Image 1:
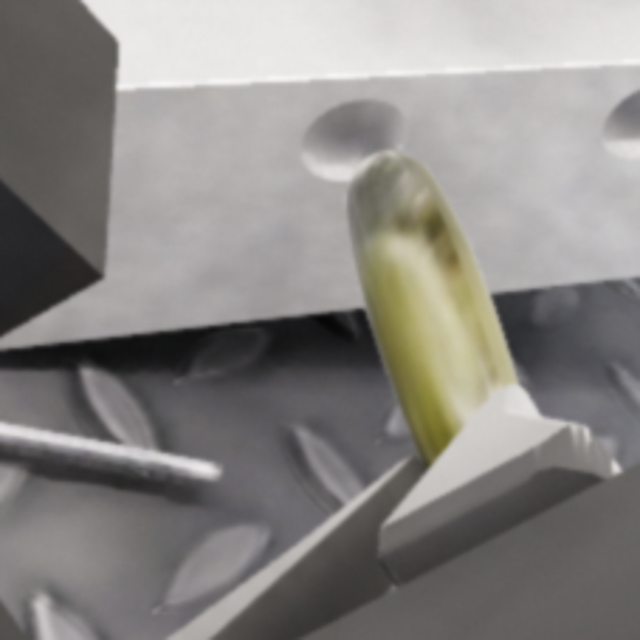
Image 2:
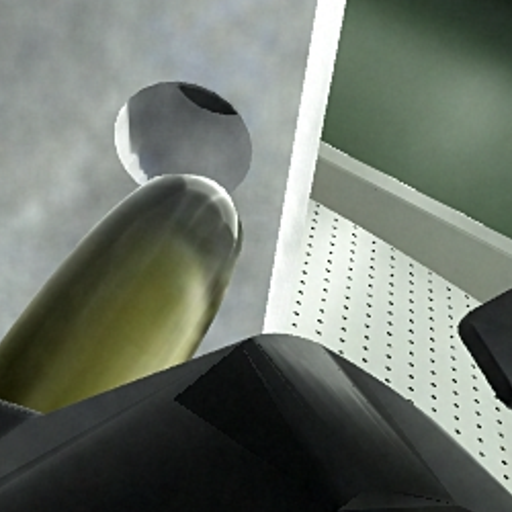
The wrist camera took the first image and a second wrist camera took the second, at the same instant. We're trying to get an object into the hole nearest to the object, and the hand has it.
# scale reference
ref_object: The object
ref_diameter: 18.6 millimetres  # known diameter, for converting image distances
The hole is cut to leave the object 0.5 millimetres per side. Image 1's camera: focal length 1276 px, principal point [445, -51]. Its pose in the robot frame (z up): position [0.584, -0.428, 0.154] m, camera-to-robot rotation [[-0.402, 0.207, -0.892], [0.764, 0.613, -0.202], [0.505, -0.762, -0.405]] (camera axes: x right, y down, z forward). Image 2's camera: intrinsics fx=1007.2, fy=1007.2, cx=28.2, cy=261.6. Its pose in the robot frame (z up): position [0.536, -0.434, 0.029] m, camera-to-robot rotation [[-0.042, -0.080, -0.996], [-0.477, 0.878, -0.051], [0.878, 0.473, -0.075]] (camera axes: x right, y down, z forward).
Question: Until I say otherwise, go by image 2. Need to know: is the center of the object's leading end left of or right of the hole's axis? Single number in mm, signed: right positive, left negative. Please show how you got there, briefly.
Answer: Leading end at [199, 206], hole at [181, 145]
Gap along the axis ≈ 12.6 mm
Pushed straight in, it lands at [222, 156]
Its miss has a component of 41.8 px right
Scale that way ≈ 7.27 px/mm
Offset = 41.8 / 7.27 = 5.7 mm
=> 5.7
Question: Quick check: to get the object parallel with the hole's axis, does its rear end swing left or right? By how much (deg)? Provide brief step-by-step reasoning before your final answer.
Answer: Leading end at [199, 206]
30 mm back along its center line: [90, 361]
If it were straight, that would be at [127, 360]
The difference has a component of 32.2 px left
At about 9.24 px/mm, that's 32.2 / 9.24 = 3.5 mm
Its rear end leans asin(3.5 / 30) = 7° that way, so its leading end points right
=> 7° right
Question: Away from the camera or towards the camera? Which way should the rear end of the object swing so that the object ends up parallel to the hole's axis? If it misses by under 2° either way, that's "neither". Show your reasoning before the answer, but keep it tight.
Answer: If it were straight, the object would be seen about 37° from end-on
It's seen about 43° from end-on
Its rear end leans 43 - 37 = 6° away from the camera, so its leading end points towards the camera
=> towards
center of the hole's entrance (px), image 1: [354, 141]
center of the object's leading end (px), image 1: [381, 168]
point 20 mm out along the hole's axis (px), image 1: [383, 227]
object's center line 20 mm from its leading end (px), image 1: [417, 272]
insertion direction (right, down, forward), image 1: [-0.29, -0.59, 0.75]
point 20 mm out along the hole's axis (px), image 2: [138, 226]
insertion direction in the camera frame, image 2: [0.38, -0.59, 0.71]
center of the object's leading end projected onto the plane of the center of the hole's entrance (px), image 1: [363, 116]
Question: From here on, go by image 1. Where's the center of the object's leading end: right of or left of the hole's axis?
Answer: right
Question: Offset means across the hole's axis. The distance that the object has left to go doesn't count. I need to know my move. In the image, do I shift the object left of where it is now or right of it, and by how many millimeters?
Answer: Left of it, 2.8 mm
